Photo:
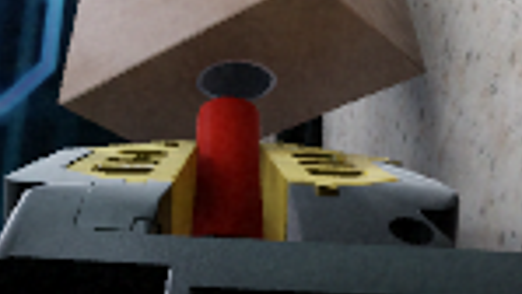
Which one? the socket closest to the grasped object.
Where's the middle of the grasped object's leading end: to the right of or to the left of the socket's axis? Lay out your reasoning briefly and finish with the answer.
Leading end at [229, 115], socket at [236, 81]
Gap along the axis ≈ 10.1 mm
Pushed straight in, it lands at [228, 79]
Its miss has a component of 7.5 px left
Scale that way ≈ 3.81 px/mm
Offset = 7.5 / 3.81 = 2.0 mm
Answer: left
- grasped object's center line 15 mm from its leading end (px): [228, 173]
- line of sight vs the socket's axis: 59°
